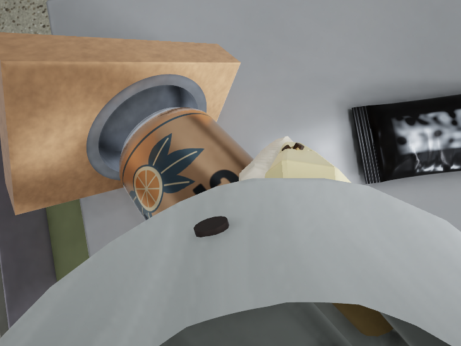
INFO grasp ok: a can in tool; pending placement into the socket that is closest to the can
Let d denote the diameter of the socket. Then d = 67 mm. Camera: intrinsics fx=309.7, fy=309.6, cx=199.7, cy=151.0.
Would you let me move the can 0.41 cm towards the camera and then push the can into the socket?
Yes. It's already straight, so go ahead.

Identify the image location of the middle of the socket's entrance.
(152, 132)

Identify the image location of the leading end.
(160, 142)

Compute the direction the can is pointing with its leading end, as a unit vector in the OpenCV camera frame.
[-0.57, -0.64, 0.52]

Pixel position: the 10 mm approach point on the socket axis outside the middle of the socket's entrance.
(160, 143)

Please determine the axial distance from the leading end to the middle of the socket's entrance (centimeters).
0.66 cm

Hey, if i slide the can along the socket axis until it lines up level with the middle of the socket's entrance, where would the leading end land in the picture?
(155, 135)
